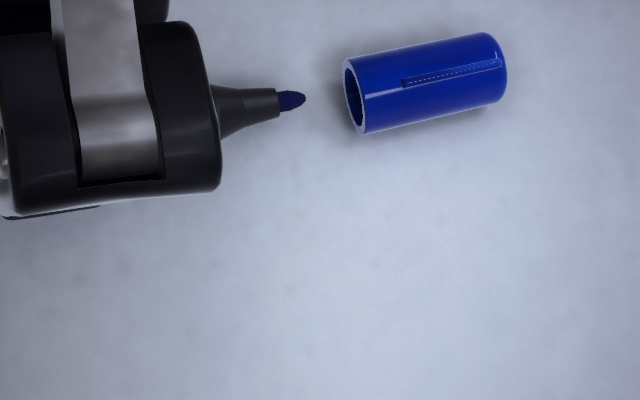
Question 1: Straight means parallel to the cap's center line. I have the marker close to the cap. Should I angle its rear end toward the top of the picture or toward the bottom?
Bottom
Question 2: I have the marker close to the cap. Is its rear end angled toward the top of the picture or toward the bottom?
Top
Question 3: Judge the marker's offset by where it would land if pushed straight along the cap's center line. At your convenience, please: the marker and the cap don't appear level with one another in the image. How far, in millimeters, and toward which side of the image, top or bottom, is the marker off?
Toward the top, 2 mm
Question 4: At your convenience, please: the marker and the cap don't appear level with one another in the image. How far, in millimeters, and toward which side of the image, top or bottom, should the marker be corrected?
Toward the bottom, 2 mm
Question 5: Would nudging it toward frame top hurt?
Yes
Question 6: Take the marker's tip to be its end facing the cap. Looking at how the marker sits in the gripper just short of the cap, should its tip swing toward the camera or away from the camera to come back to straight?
Its tip should swing 4° toward the camera.
